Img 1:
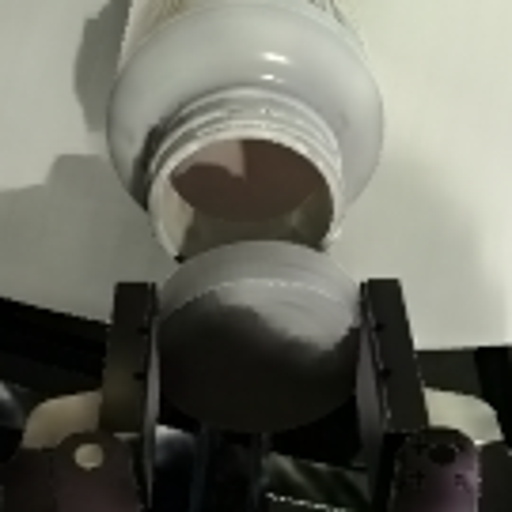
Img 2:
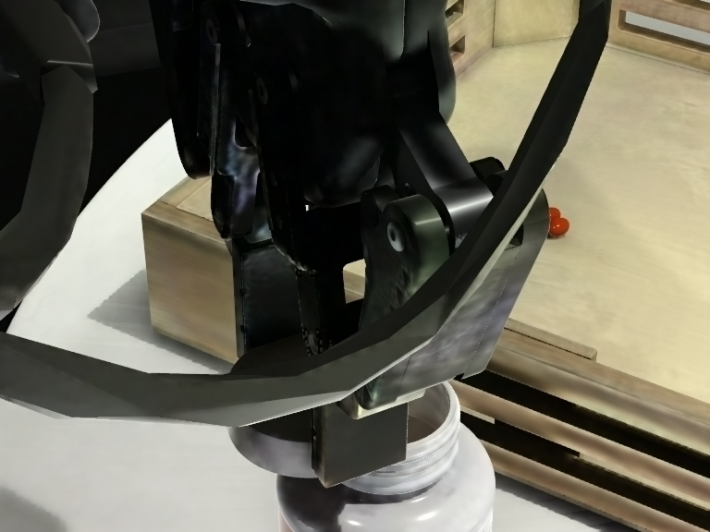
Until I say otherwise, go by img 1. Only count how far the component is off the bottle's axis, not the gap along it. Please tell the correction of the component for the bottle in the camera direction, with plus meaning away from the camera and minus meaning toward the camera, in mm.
-22.1 mm
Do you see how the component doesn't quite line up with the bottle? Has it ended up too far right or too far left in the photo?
It's ended up too far right.
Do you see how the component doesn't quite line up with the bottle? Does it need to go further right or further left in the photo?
It needs to go further left.
